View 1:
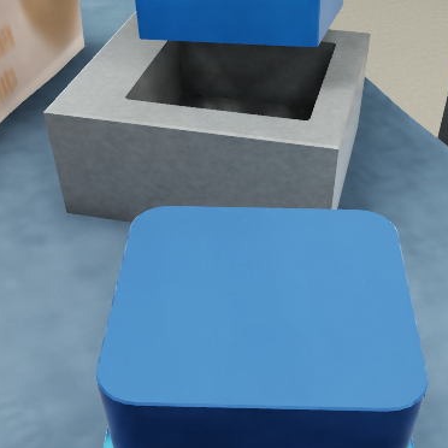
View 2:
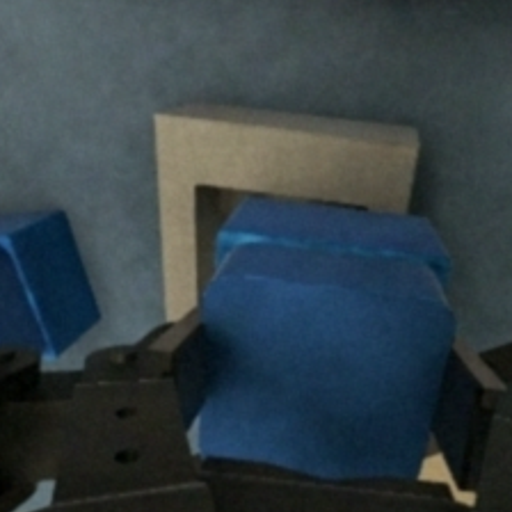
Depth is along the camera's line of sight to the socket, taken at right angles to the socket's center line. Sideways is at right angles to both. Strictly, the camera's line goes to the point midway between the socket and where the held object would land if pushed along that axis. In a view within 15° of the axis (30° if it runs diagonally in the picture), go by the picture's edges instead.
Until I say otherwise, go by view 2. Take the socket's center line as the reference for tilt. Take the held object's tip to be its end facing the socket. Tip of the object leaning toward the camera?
No

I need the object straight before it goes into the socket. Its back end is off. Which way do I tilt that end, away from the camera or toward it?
Away from the camera.

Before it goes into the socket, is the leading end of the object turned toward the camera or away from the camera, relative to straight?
away

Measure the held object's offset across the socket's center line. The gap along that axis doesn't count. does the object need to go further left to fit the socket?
yes

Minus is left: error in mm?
20 mm

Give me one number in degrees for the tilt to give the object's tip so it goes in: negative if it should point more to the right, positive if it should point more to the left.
-6°
